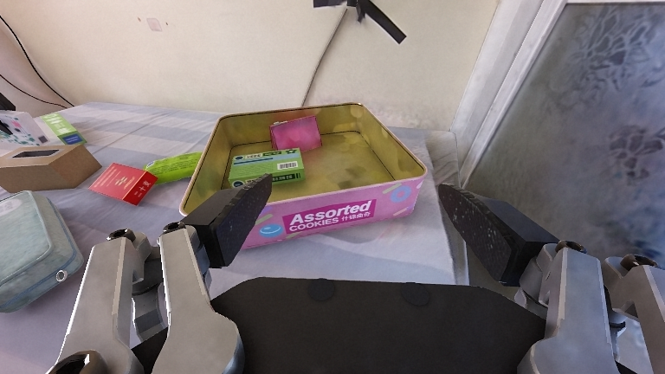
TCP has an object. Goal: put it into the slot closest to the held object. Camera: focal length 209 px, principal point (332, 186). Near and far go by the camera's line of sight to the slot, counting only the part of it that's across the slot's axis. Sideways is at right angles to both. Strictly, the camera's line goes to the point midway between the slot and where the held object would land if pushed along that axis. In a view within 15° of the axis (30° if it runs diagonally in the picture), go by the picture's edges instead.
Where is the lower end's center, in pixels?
(27, 142)
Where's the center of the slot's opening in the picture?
(36, 153)
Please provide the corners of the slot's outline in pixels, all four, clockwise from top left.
(10, 158), (23, 151), (60, 149), (49, 155)
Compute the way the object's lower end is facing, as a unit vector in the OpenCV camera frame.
[-0.14, 0.76, 0.63]
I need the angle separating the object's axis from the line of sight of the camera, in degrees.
68
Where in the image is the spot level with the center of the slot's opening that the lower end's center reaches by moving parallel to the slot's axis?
(39, 153)
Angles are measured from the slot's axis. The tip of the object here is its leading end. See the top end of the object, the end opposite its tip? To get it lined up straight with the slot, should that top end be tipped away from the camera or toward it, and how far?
Away from the camera, 7 degrees.
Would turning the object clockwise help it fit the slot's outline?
No.
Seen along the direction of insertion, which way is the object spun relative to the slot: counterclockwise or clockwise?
It's spun clockwise.
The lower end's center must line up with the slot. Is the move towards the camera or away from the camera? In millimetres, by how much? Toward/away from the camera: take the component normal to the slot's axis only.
Can't tell exactly from this view: probably between 4.0 mm towards and 15.0 mm away. A closer look or another angle would help.
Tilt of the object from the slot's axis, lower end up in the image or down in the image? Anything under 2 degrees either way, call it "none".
Down
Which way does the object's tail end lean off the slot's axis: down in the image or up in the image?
Up
